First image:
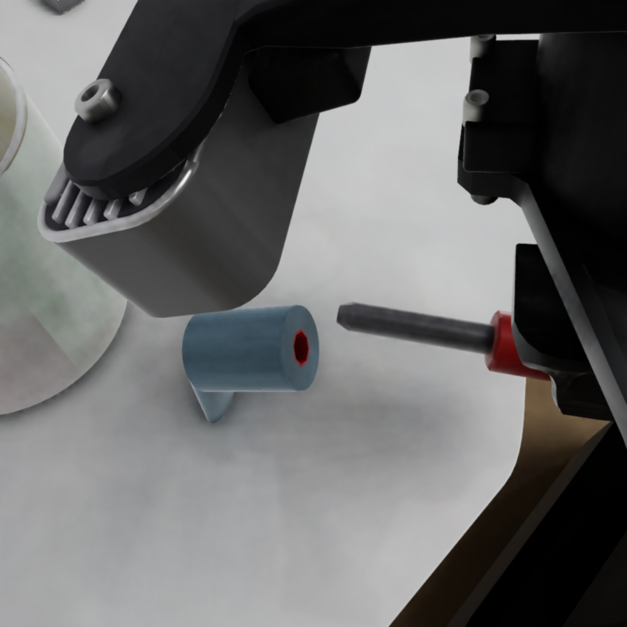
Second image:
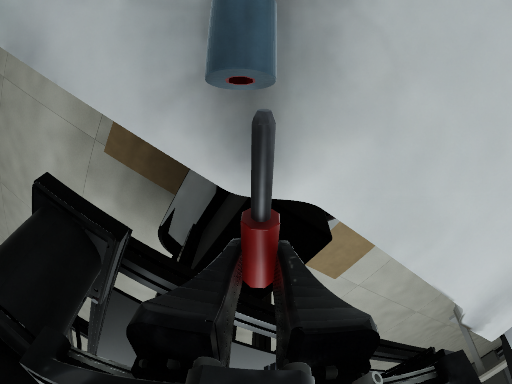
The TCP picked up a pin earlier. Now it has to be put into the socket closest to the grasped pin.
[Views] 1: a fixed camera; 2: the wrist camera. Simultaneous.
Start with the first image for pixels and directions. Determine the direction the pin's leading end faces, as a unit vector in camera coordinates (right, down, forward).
[-0.98, -0.17, 0.08]
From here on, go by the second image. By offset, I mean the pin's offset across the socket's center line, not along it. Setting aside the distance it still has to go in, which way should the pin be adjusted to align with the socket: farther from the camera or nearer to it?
Farther
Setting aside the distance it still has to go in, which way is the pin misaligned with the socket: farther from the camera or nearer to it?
Nearer
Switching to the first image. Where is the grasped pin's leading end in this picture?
[337, 313]
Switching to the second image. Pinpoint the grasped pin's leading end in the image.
[264, 110]
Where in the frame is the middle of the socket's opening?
[240, 80]
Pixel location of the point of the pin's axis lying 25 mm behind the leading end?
[262, 176]
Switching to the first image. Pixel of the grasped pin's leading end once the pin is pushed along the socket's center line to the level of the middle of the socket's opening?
[301, 316]
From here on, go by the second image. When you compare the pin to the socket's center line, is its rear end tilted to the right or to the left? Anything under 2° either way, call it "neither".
neither
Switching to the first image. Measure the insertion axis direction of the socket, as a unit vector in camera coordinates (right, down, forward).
[-0.90, 0.05, 0.42]
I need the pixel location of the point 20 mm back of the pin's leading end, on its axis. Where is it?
[407, 325]
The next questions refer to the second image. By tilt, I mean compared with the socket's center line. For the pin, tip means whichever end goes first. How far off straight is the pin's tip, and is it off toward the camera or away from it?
24°, toward the camera
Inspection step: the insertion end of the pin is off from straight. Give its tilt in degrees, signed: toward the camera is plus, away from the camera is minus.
24°
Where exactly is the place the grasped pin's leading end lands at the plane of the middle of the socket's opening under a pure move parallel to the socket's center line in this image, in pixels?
[264, 77]
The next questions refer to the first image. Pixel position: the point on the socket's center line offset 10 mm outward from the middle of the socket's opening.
[332, 346]
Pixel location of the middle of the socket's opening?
[301, 347]
